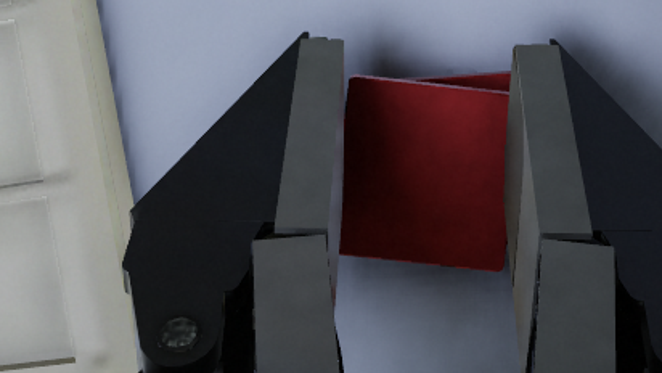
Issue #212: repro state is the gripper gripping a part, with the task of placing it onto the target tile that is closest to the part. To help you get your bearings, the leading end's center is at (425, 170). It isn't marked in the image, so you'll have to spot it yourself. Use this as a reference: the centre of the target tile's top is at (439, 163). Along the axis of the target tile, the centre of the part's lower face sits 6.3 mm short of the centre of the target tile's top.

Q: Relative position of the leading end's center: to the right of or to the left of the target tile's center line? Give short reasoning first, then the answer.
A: Leading end at (425, 170), target tile at (439, 163)
Gap along the axis ≈ 6.3 mm
Pushed straight on, it lands at (435, 159)
Its miss has a component of 4.3 px to the left
Scale that way ≈ 6.38 px/mm
Offset = 4.3 / 6.38 = 0.7 mm
So: left
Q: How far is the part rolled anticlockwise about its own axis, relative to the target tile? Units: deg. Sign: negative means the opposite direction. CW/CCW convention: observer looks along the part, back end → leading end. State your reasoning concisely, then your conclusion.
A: Across its leading end, its midline runs from (339, 160) to (511, 179)
Matched to the target tile, that would run from (339, 180) to (511, 160)
So it's rolled about 13° clockwise
So: -13
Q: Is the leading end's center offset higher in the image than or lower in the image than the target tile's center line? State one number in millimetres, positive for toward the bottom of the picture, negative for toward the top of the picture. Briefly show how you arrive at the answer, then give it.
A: Leading end at (425, 170), target tile at (439, 163)
Gap along the axis ≈ 6.3 mm
Pushed straight on, it lands at (435, 159)
Its miss has a component of 3.3 px toward the top of the picture
Scale that way ≈ 6.57 px/mm
Offset = 3.3 / 6.57 = 0.5 mm
So: -0.5
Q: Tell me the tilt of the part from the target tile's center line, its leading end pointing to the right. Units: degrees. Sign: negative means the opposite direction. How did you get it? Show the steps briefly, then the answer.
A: Leading end at (425, 170)
10 mm back along its center line: (427, 186)
If it were straight, that would be at (409, 187)
The difference has a component of 17.8 px to the right
At about 6.94 px/mm, that's 17.8 / 6.94 = 2.6 mm
Its back end leans asin(2.6 / 10) = 15° that way, so its leading end points to the left
So: -15
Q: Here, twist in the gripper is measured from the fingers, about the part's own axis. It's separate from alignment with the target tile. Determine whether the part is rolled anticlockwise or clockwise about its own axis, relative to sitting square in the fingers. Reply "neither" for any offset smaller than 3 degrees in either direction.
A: clockwise
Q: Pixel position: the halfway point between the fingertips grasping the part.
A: (426, 123)
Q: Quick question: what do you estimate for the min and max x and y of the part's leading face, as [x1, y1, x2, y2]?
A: [328, 73, 521, 267]
